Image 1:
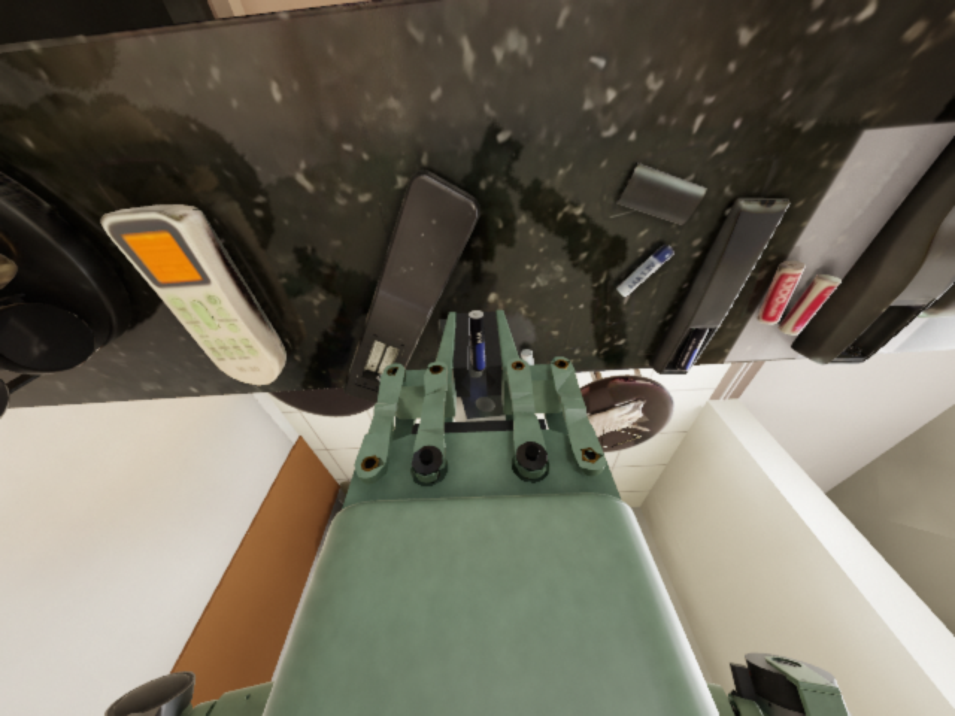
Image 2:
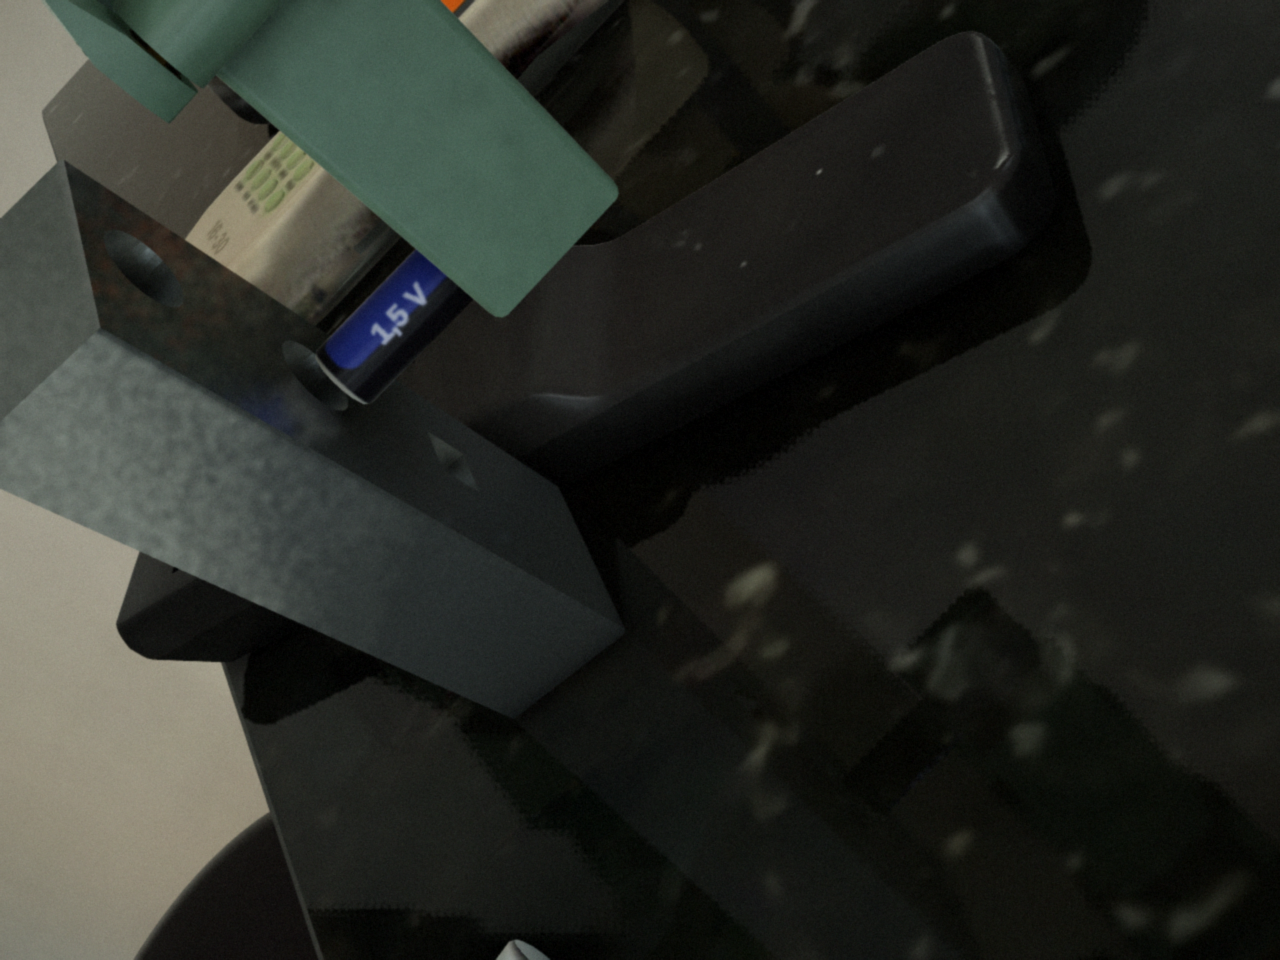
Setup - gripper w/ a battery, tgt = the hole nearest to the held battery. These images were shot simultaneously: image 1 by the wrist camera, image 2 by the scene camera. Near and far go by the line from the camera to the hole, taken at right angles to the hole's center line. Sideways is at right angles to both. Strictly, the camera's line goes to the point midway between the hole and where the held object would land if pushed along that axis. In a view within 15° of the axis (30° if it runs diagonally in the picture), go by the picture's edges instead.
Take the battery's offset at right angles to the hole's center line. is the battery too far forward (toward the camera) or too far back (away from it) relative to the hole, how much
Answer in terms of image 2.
too far forward, 2 mm
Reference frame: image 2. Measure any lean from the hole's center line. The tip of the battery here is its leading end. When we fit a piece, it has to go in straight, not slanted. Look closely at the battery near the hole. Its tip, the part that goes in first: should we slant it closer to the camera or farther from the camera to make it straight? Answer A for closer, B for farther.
B
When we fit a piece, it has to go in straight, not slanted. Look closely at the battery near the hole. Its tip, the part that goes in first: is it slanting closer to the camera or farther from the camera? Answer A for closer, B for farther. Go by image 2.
A
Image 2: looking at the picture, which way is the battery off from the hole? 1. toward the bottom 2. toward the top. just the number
1
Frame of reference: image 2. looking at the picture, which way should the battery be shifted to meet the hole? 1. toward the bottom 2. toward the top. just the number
2
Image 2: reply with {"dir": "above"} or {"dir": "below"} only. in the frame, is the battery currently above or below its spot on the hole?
{"dir": "below"}
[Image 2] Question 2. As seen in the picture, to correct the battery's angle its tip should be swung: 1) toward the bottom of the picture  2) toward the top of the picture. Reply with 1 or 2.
2
